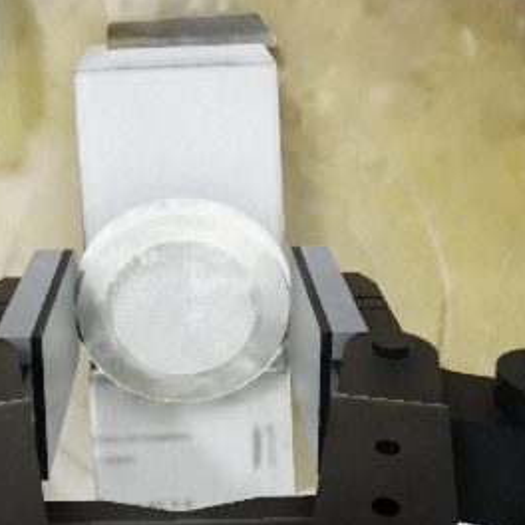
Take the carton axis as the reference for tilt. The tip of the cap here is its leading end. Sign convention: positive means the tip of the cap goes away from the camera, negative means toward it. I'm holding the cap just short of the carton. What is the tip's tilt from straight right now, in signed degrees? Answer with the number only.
-5
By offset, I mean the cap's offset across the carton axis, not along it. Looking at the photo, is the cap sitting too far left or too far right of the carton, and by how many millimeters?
Too far left, 1.1 mm
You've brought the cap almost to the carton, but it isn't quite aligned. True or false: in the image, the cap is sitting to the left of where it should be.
True
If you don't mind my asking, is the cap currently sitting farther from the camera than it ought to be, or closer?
farther
